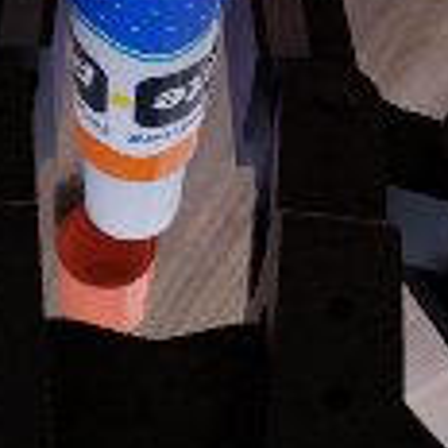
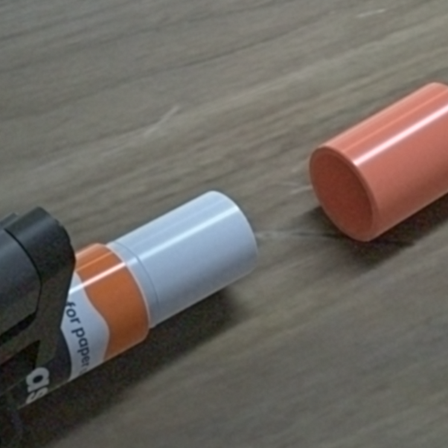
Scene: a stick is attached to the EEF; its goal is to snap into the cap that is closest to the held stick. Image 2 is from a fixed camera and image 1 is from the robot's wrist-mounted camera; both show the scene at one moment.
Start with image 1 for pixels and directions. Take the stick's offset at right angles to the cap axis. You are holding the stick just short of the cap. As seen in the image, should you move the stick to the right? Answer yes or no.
No
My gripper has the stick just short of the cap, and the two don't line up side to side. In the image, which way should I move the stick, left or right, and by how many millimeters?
Left, 5 mm
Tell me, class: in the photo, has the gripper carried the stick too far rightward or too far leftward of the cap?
It has carried it too far rightward.
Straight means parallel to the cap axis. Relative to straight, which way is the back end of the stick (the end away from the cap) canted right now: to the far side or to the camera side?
Camera side
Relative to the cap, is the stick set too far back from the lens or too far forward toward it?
Too far forward toward the lens, 3 mm.
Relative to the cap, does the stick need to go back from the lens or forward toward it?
Back from the lens, 3 mm.
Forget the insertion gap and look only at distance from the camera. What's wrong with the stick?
Too close to the camera.
